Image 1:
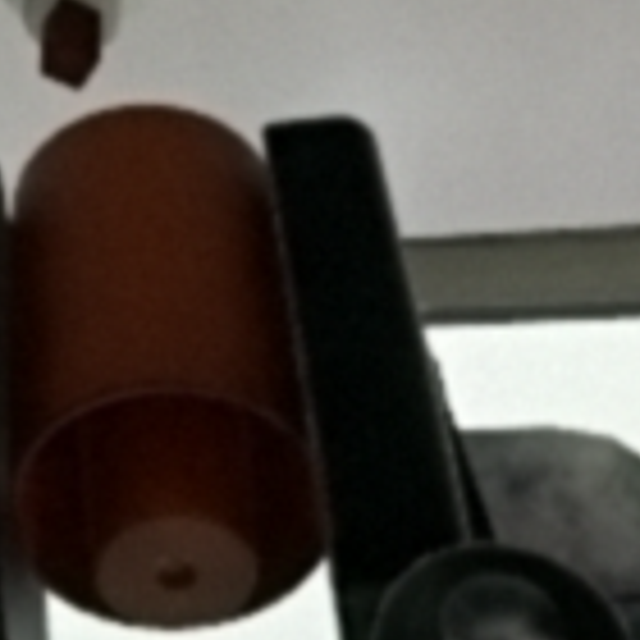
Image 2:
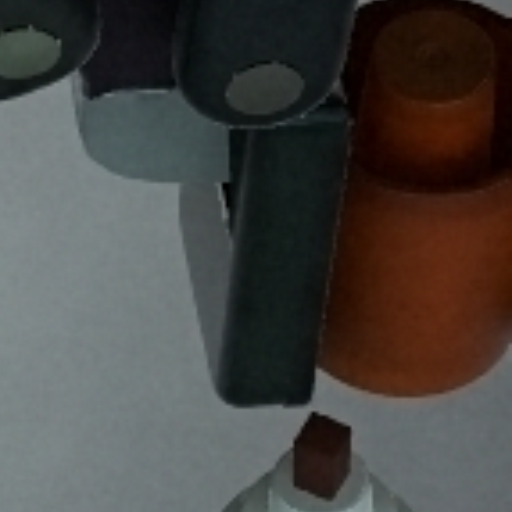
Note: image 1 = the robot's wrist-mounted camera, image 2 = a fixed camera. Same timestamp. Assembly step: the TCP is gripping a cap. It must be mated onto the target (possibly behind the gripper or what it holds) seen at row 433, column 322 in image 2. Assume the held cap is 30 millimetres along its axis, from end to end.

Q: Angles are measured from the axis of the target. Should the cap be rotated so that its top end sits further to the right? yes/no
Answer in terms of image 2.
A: no
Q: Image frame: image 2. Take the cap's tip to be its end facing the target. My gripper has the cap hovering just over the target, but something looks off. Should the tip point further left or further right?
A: Further right.
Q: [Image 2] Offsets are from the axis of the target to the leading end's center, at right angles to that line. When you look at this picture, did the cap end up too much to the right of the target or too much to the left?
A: right
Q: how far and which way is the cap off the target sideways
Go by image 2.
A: 5.5 mm right
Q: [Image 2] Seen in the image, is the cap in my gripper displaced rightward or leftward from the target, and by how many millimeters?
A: Rightward, 5.5 mm
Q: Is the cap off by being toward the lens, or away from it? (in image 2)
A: Away from the lens, 1.0 mm.
